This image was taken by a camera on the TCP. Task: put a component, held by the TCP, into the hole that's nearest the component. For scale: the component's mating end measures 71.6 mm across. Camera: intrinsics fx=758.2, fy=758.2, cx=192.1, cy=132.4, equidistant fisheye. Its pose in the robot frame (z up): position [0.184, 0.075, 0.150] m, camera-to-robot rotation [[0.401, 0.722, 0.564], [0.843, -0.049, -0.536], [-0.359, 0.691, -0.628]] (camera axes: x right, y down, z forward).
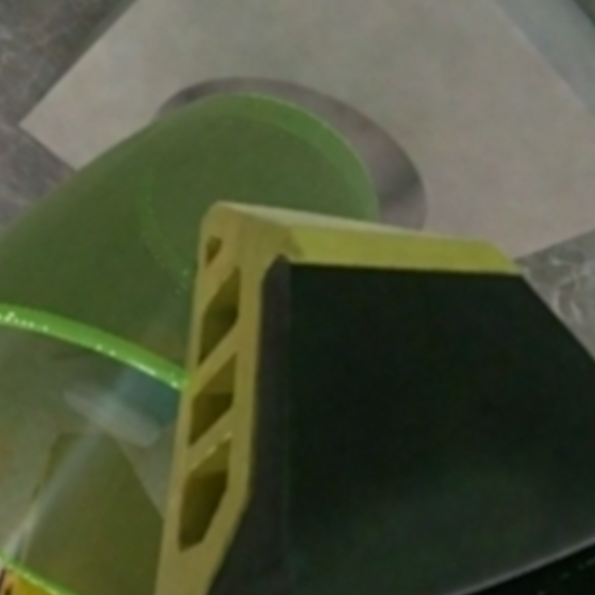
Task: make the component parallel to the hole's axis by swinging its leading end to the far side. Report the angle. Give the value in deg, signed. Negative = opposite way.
-17

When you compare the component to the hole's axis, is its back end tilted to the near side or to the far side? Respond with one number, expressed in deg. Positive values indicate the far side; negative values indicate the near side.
-17

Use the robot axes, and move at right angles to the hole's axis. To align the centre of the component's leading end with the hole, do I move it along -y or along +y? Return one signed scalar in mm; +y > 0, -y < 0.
3

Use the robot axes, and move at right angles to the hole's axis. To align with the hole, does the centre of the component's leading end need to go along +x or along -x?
+x

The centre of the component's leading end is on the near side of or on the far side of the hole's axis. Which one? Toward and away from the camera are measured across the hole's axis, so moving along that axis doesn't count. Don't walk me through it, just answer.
near side

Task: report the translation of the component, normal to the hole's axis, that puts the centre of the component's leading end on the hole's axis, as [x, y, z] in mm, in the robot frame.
[3.8, 2.9, 0.0]

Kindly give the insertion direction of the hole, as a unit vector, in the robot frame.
[0.00, 0.00, -1.00]

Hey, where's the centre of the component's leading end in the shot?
[254, 207]

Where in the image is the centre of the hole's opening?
[281, 190]

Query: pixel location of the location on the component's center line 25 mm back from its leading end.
[221, 268]

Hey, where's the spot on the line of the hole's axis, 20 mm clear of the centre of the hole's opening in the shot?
[256, 252]

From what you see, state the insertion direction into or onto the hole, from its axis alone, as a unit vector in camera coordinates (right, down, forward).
[0.36, -0.69, 0.63]

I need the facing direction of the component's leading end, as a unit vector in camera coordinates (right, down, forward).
[0.35, -0.45, 0.82]

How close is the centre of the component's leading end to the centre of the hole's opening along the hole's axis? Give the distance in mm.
9 mm

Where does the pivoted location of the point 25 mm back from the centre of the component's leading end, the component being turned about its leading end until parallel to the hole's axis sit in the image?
[219, 290]

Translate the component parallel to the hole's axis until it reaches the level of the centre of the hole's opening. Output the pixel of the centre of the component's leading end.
[265, 179]
